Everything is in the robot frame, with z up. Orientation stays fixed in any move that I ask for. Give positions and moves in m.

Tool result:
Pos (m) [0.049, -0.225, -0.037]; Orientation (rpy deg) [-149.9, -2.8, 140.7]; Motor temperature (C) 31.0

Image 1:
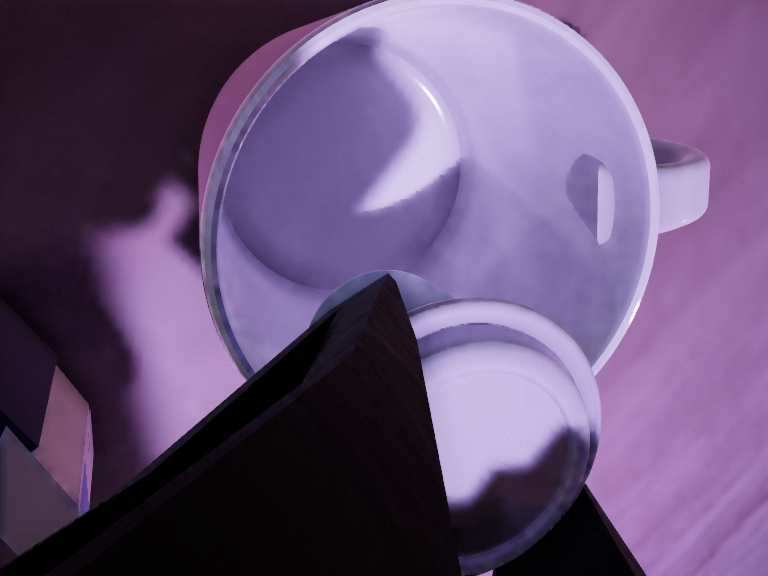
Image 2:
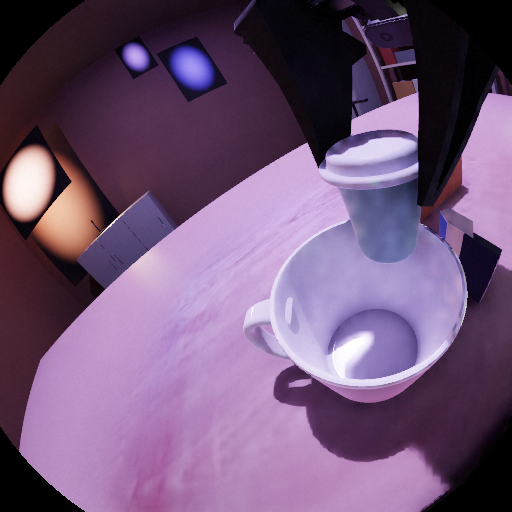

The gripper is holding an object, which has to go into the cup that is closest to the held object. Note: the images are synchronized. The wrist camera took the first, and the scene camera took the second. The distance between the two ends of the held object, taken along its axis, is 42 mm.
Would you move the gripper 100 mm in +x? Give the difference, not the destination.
[0.100, 0.000, 0.000]
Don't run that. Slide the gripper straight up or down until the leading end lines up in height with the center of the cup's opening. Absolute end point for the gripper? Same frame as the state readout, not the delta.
[0.049, -0.225, -0.038]
